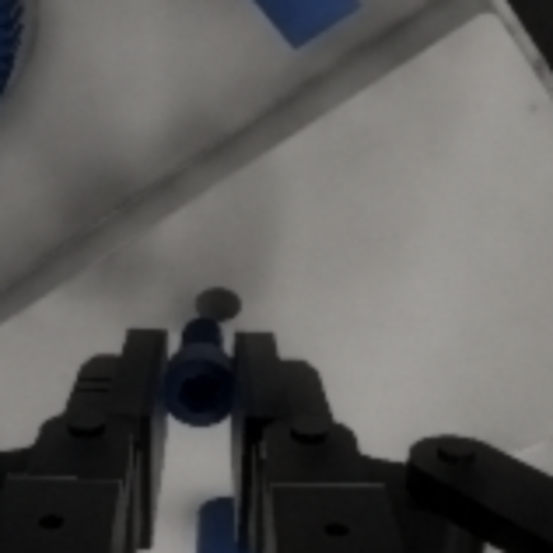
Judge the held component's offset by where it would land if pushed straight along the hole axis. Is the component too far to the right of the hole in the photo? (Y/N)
N
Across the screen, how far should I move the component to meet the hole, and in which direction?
3 mm to the right
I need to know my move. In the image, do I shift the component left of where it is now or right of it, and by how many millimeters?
Right of it, 3 mm
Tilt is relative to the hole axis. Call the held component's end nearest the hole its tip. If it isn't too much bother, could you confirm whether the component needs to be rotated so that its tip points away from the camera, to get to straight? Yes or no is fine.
No
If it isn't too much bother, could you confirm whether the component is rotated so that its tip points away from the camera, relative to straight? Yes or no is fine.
Yes
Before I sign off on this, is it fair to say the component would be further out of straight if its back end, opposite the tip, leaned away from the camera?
No
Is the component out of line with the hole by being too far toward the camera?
No
